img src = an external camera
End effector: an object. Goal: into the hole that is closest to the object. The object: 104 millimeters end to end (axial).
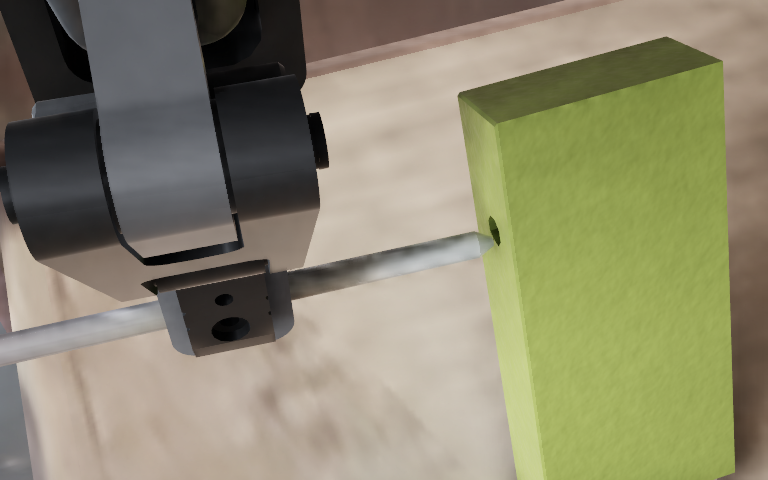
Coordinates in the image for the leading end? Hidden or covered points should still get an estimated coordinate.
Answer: (492, 241)
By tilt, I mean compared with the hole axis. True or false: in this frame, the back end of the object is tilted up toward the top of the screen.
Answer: True
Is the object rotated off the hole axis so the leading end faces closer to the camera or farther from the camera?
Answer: Closer
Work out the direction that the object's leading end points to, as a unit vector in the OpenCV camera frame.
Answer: [0.97, -0.21, 0.10]
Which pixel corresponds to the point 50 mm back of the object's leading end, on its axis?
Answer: (234, 298)
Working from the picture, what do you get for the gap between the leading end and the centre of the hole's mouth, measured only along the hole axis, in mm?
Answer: 1 mm
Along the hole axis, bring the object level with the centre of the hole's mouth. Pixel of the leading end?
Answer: (498, 239)
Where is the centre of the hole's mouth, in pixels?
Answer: (494, 231)
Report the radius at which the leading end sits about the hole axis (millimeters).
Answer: 2 mm
